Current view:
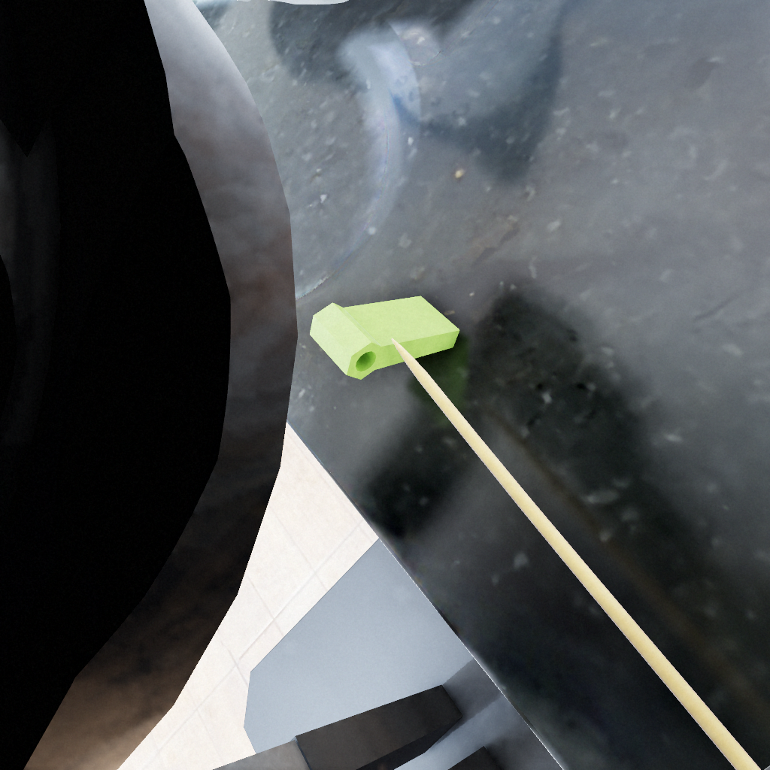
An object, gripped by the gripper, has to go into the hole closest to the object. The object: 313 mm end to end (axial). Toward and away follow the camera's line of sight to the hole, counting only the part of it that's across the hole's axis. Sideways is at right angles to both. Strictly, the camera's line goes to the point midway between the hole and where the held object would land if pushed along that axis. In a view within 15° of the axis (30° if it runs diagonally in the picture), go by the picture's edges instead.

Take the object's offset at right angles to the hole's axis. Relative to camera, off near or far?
Near
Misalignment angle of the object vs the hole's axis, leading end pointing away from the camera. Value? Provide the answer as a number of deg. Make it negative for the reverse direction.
3
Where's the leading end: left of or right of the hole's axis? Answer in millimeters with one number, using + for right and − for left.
13.0
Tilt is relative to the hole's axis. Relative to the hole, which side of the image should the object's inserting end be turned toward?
Left
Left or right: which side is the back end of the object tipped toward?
Left
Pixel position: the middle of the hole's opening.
(365, 361)
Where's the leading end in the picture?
(392, 339)
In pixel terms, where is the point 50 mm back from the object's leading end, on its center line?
(469, 431)
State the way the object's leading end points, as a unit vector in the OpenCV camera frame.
[-0.49, -0.64, 0.58]
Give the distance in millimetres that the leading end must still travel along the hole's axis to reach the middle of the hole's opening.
6.5 mm
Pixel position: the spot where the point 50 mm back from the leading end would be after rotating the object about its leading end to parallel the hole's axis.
(481, 426)
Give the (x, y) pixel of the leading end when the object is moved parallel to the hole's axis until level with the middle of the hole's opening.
(382, 329)
